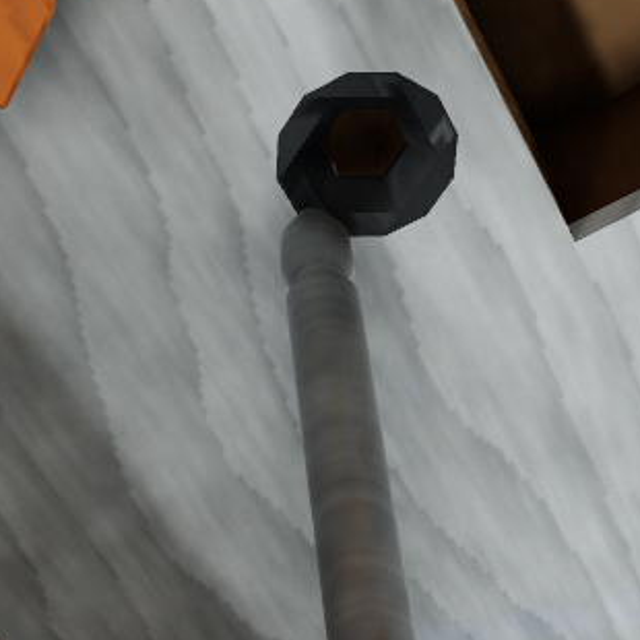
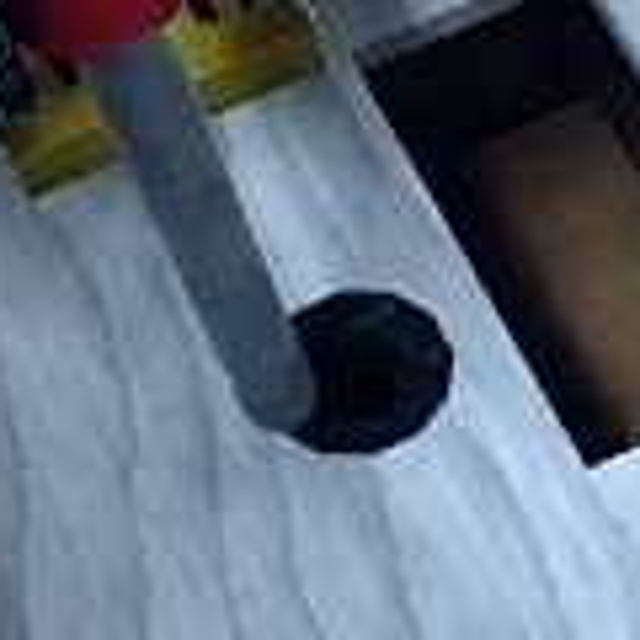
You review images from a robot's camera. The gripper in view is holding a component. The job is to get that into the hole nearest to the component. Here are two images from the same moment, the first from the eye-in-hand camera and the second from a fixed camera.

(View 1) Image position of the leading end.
[310, 218]
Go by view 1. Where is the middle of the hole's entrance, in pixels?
[367, 156]
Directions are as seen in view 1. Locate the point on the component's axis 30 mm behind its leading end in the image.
[363, 585]
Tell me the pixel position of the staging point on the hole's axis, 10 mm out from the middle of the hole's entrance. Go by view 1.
[391, 247]
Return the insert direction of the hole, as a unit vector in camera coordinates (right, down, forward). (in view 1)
[-0.12, -0.64, 0.76]
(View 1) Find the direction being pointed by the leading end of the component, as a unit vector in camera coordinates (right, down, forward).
[-0.10, -0.70, 0.71]
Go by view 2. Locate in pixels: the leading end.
[288, 418]
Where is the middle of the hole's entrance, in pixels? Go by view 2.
[357, 371]
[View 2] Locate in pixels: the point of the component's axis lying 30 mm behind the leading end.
[148, 104]
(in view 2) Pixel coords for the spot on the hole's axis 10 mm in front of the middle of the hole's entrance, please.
[328, 265]
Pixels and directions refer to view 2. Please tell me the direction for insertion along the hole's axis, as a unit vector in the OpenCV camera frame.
[0.03, 0.43, 0.90]
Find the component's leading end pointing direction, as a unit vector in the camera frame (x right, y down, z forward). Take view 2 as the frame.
[0.06, 0.36, 0.93]
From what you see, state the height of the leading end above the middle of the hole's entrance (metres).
0.001 m
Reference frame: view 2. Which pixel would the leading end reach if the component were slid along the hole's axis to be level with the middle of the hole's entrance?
[291, 426]
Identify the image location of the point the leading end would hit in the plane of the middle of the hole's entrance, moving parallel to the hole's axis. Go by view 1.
[309, 211]
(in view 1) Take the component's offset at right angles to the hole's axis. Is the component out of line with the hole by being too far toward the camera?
No
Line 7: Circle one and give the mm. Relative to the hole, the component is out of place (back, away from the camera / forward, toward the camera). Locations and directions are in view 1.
Back, away from the camera, 2 mm
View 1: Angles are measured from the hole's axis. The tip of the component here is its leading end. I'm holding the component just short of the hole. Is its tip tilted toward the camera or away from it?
Toward the camera.
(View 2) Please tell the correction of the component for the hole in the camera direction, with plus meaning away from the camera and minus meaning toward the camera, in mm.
+2 mm
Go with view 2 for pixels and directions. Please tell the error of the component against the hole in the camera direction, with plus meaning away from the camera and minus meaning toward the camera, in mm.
-2 mm
